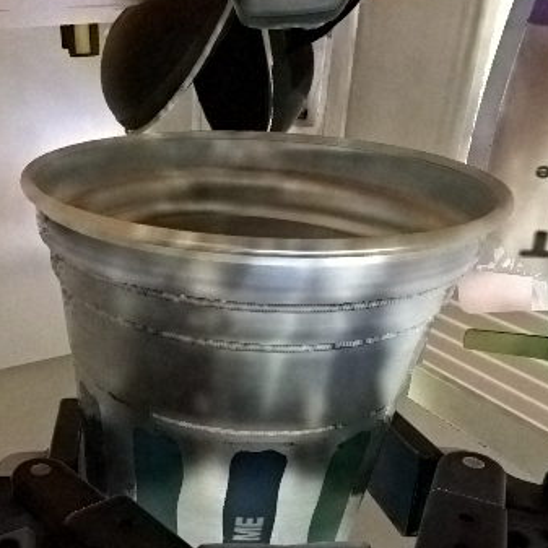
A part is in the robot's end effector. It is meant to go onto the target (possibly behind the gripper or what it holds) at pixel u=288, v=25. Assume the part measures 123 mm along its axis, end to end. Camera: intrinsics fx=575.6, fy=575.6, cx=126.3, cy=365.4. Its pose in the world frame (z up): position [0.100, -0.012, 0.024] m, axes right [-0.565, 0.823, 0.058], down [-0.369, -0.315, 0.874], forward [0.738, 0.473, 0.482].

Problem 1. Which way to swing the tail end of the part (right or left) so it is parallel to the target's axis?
right
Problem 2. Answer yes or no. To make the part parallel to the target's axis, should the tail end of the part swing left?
no
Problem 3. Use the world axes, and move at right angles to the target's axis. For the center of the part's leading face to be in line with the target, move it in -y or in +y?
+y
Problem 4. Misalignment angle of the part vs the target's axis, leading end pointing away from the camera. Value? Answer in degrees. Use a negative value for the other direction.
-1
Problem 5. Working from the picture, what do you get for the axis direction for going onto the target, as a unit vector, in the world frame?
[0.00, 0.00, -1.00]
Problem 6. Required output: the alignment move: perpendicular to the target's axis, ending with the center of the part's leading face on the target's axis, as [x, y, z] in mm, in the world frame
[-4.2, 3.6, 0.0]
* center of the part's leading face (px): (251, 166)
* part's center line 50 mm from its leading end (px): (228, 369)
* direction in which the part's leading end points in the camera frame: [0.00, -0.86, -0.51]
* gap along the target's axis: 25 mm
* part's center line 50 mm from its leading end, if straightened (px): (242, 373)
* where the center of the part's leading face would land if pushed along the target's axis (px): (258, 27)
